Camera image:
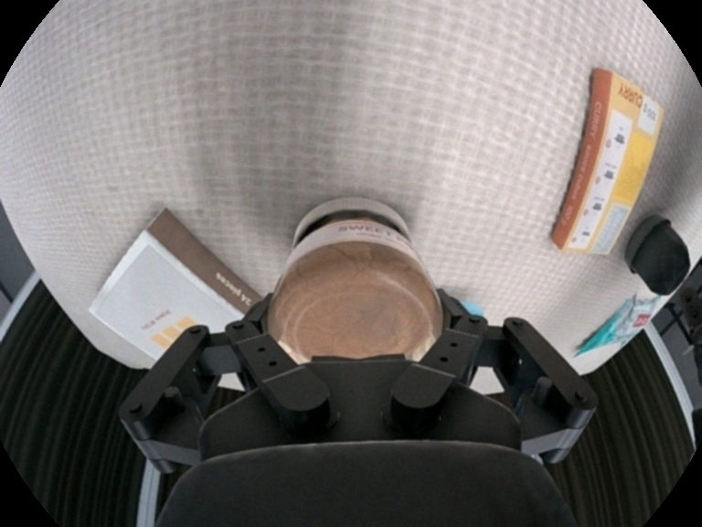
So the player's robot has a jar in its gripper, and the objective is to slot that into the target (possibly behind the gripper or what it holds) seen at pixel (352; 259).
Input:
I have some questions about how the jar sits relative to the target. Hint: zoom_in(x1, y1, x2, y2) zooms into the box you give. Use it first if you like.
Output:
zoom_in(200, 190, 460, 450)
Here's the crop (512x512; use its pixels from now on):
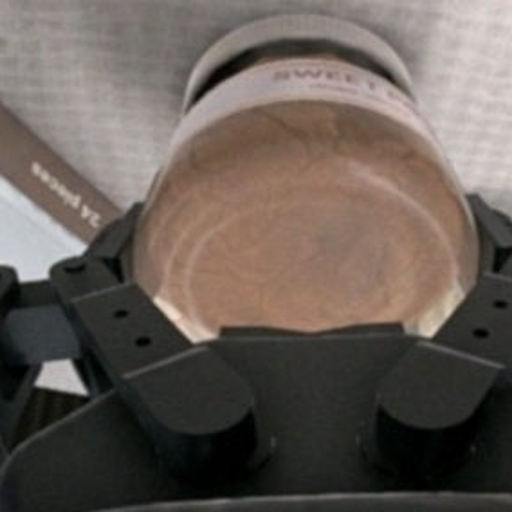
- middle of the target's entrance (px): [300, 136]
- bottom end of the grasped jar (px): [304, 164]
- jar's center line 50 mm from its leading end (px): [306, 264]
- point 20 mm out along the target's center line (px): [301, 177]
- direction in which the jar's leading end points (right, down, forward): [0.00, -0.46, 0.89]
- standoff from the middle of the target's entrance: 14 mm
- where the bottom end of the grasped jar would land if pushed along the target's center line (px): [303, 135]
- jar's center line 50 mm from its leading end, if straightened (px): [308, 297]
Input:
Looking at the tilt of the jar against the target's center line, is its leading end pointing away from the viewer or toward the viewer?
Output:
away
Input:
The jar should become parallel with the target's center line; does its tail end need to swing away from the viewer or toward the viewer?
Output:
away
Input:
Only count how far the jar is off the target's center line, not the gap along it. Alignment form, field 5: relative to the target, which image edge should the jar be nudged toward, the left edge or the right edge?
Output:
Left edge
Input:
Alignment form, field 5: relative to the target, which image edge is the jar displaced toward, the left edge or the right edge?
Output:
Right edge
